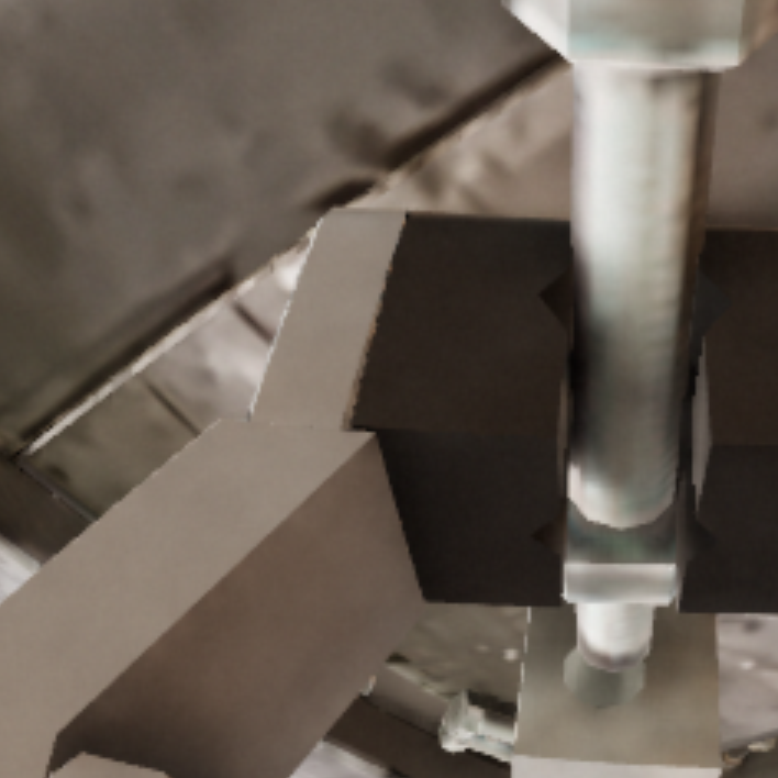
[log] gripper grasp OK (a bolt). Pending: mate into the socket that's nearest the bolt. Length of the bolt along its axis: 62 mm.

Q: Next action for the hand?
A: Swing the bolt's rear end 4° to the right, pivoting on its leading end. Move the bolt 1 mm toward the viewer. Then push it straight in.

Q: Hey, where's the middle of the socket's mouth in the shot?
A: [604, 672]

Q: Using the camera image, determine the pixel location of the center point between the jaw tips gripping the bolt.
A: [630, 282]

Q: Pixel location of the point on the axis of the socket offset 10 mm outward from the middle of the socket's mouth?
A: [614, 618]

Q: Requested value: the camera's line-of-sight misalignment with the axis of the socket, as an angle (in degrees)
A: 27°

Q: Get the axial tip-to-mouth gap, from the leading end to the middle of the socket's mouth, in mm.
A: 4 mm

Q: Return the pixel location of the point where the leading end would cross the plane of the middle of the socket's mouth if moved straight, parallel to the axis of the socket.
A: [609, 664]
